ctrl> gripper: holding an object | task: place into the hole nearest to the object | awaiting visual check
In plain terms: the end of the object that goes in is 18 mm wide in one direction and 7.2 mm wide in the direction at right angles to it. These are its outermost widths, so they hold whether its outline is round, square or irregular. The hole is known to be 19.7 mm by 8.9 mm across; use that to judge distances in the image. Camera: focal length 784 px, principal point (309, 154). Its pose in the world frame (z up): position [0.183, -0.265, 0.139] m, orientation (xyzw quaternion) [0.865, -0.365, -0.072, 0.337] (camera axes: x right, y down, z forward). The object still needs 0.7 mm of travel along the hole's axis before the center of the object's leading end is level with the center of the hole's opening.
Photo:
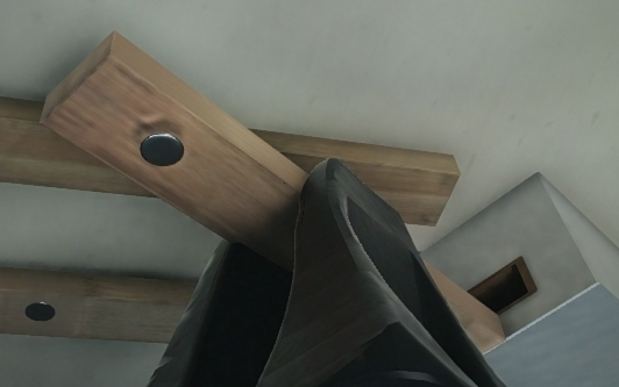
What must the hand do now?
Twist the object 3° counterclockwise, as seen from its back end. Move the object 11 mm up in the image and 4 mm away from the camera. Then slide it straight in.

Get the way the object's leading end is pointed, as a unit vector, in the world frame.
[0.00, -1.00, 0.01]

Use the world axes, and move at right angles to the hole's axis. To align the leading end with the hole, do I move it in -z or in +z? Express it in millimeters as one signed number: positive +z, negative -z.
-9

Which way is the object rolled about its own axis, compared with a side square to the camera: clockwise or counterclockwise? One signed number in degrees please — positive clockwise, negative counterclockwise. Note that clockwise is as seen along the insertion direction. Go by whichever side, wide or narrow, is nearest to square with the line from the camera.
+34

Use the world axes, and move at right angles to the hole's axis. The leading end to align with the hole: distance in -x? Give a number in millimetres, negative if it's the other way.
-8

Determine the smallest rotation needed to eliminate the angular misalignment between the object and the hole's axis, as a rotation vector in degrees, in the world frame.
[0, 0, 0]

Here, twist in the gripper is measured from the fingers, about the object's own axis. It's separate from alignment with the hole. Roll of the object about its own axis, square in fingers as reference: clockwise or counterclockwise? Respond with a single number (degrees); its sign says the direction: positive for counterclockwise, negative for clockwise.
0
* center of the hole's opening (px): (487, 299)
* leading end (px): (470, 345)
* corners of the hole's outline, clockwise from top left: (449, 306), (515, 263), (528, 292), (459, 336)
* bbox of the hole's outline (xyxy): [449, 263, 528, 336]
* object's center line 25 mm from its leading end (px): (403, 300)
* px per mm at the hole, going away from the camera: 3.3
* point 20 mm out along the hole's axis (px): (437, 262)
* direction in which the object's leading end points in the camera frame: [0.68, 0.51, 0.53]
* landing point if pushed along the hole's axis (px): (471, 346)
